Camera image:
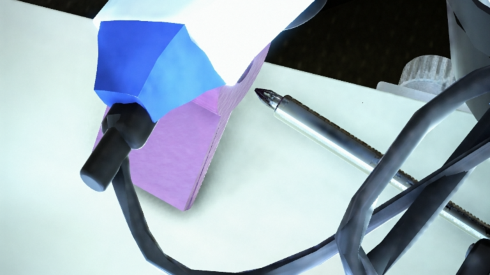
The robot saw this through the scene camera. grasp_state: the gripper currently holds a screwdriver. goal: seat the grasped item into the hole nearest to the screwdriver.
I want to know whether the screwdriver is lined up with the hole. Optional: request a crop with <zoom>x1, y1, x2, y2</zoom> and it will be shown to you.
<zoom>180, 40, 310, 170</zoom>
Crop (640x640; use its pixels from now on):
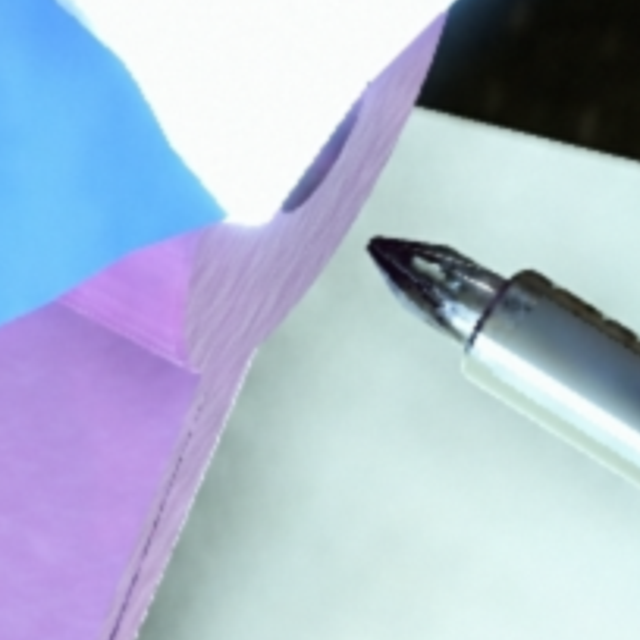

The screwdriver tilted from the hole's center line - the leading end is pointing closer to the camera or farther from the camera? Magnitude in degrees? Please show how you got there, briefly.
If it were straight, the screwdriver would be seen about 75° from end-on
It's seen about 77° from end-on
Its tail end leans 77 - 75 = 2° farther from the camera, so its leading end points closer to the camera
So: 2 degrees closer

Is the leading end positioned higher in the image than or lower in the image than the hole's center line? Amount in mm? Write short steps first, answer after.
Leading end at [370, 241], hole at [325, 130]
Gap along the axis ≈ 6.0 mm
Pushed straight in, it lands at [300, 206]
Its miss has a component of 78.3 px down in the image
Scale that way ≈ 13.53 px/mm
Offset = 78.3 / 13.53 = 5.8 mm
So: 5.8 mm lower

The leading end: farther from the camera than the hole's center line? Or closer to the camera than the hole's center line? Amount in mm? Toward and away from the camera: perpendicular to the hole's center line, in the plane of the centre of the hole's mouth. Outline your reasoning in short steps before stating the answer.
Leading end at [370, 241], hole at [325, 130]
Gap along the axis ≈ 6.0 mm
Pushed straight in, it lands at [300, 206]
Its miss has a component of 12.8 px farther from the camera
Scale that way ≈ 3.6 px/mm
Offset = 12.8 / 3.6 = 3.6 mm
So: 3.6 mm farther

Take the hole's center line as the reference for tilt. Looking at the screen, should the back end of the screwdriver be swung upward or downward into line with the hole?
upward

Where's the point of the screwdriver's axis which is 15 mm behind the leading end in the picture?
[538, 347]

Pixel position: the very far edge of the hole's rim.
[346, 142]

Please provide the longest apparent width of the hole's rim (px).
182

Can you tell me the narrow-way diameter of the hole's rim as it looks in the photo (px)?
49

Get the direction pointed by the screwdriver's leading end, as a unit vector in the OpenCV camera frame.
[-0.82, -0.53, 0.22]

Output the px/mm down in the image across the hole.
13.6

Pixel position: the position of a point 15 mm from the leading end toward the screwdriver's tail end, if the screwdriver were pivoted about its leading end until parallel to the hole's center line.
[545, 332]

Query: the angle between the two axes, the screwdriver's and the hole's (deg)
5
